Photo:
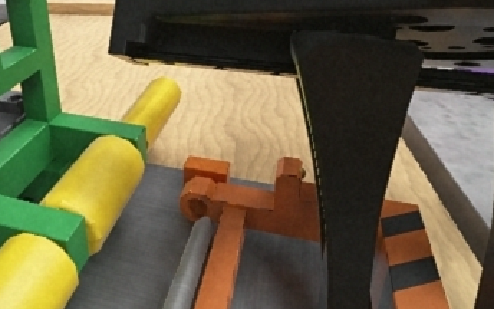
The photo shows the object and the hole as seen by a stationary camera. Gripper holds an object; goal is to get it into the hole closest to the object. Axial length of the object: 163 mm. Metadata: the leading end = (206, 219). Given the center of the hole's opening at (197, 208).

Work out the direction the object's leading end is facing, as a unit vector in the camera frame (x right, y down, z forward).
[0.25, -0.24, 0.94]
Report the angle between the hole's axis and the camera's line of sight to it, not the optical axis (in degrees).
44
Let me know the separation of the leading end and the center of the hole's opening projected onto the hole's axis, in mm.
7
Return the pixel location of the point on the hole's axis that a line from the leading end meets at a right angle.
(191, 223)
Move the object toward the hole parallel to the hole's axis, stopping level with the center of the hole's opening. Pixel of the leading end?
(211, 204)
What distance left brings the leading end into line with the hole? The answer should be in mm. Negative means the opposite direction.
4
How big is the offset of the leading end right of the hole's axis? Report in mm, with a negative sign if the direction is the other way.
4
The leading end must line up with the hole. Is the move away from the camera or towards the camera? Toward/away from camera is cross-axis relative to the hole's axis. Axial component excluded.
Away
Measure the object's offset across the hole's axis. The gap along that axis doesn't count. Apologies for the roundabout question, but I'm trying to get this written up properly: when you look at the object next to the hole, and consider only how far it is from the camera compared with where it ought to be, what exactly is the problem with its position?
It's too close to the camera
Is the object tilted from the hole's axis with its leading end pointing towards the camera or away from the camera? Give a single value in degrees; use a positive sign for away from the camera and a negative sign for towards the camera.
12
